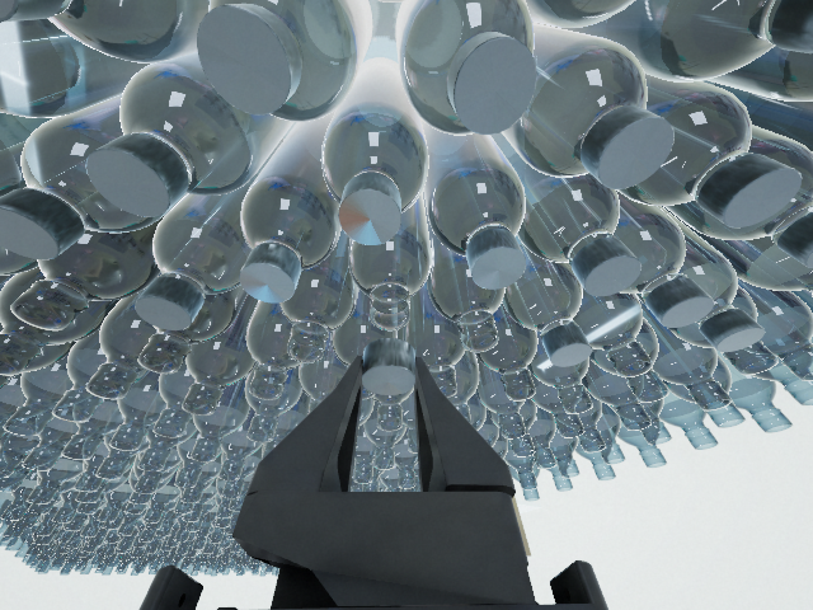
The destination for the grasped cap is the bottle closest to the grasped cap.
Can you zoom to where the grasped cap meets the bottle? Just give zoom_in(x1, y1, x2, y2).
zoom_in(290, 260, 440, 410)
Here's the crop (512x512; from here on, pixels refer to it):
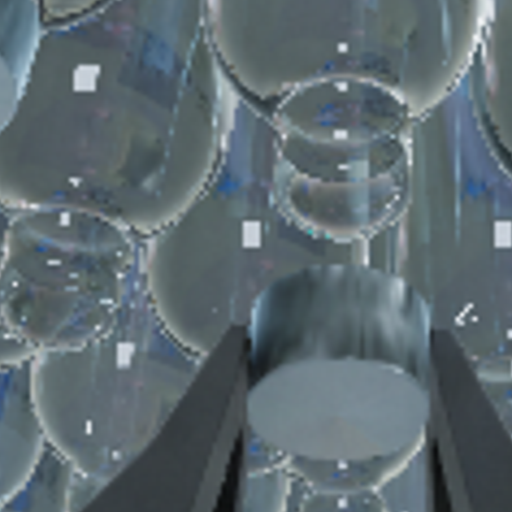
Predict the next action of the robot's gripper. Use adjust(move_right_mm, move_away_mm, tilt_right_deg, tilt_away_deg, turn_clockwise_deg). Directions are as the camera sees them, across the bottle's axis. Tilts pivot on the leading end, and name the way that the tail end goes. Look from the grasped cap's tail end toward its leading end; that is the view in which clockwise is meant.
adjust(0.3, 1.9, 1, 0, 0)
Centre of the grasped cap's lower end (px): (340, 320)
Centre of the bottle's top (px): (342, 197)
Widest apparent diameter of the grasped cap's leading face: 176 px
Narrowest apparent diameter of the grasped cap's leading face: 105 px
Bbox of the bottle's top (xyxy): [273, 148, 410, 241]
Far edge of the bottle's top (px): (342, 241)
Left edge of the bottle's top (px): (273, 197)
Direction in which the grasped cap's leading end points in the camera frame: [-0.02, -0.71, 0.71]
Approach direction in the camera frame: [-0.04, -0.71, 0.70]
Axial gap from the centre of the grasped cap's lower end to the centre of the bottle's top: 28.0 mm
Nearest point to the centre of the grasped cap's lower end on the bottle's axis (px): (342, 327)
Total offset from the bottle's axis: 1.9 mm
